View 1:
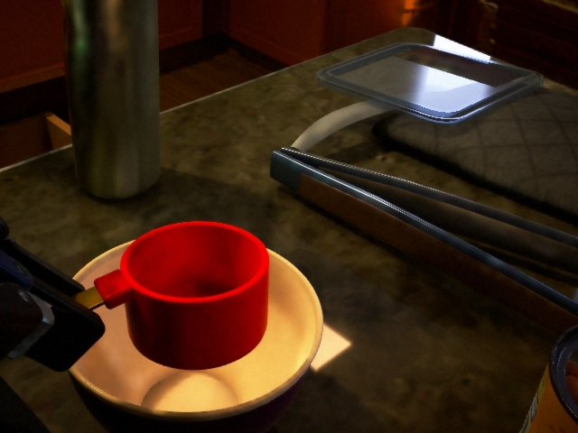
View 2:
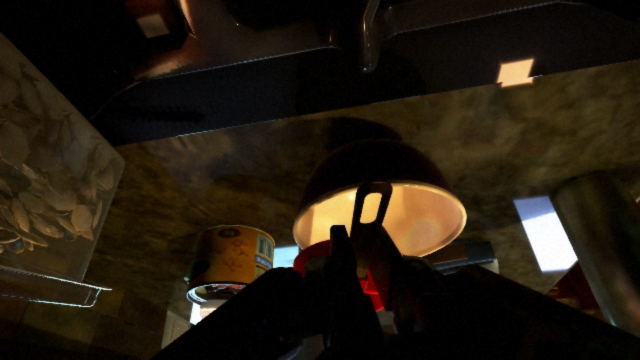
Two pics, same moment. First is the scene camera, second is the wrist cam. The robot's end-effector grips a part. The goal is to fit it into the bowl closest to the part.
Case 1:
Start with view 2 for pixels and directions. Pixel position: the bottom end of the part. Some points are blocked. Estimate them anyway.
[335, 254]
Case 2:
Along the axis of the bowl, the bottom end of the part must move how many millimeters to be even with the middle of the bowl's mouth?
20.8 mm
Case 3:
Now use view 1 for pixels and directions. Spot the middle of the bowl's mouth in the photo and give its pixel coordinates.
[191, 310]
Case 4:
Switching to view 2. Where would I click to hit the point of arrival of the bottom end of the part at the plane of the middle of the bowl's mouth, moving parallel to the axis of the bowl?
[333, 224]
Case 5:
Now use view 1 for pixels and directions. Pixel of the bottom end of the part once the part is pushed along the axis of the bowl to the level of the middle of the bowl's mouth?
[197, 366]
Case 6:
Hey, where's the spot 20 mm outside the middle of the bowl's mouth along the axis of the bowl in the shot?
[192, 274]
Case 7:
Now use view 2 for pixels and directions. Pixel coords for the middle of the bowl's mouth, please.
[377, 233]
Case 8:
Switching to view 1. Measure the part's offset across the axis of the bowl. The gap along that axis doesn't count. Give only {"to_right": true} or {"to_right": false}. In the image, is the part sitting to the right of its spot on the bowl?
{"to_right": true}
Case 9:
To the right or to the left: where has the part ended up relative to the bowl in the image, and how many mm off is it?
To the right, 2.9 mm
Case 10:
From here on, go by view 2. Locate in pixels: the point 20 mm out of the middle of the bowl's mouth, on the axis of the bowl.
[381, 261]
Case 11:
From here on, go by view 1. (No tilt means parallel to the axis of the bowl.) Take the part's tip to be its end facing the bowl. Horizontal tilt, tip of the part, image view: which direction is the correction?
Left
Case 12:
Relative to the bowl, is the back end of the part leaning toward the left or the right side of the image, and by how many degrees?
Toward the left side, 3 degrees
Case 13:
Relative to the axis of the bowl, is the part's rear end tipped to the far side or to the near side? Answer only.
Far side
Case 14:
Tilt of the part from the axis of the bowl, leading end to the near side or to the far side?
Near side
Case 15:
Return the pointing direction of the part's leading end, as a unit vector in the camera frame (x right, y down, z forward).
[-0.02, 0.87, 0.50]
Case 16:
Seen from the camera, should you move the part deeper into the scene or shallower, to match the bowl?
Deeper
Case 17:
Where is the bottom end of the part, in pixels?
[198, 328]
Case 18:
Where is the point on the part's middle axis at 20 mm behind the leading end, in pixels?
[196, 285]
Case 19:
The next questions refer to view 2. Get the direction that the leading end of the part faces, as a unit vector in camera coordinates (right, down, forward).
[-0.14, -0.81, 0.57]
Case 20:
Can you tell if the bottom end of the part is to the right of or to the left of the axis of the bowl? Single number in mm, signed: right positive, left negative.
-27.9
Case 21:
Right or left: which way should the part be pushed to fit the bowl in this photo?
It should be pushed to the right.
